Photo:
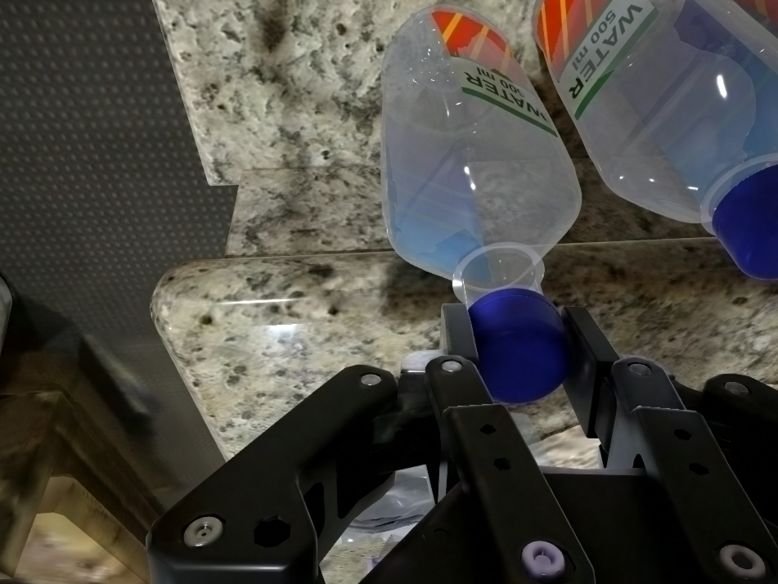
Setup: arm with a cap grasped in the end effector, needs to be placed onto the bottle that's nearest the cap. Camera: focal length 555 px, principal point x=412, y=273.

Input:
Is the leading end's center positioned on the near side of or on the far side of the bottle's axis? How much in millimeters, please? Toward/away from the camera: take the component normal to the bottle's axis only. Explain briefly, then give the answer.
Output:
Leading end at x=510, y=329, bottle at x=506, y=311
Gap along the axis ≈ 7.2 mm
Pushed straight on, it lands at x=505, y=311
Its miss has a component of 0.2 px to the near side
Scale that way ≈ 1.92 px/mm
Offset = 0.2 / 1.92 = 0.1 mm
So: near side, 0.1 mm
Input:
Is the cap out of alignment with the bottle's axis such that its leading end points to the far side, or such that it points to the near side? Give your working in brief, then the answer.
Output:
If it were straight, the cap would be seen about 55° from end-on
It's seen about 37° from end-on
Its back end leans 55 - 37 = 18° to the near side, so its leading end points to the far side
So: far side
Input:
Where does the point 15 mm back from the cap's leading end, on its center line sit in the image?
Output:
x=517, y=360
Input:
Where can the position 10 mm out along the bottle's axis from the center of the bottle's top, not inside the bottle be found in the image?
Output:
x=512, y=337
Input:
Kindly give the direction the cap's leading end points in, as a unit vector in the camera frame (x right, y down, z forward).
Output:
[0.02, -0.50, 0.86]
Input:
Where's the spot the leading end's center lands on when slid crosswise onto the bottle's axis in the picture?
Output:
x=510, y=329
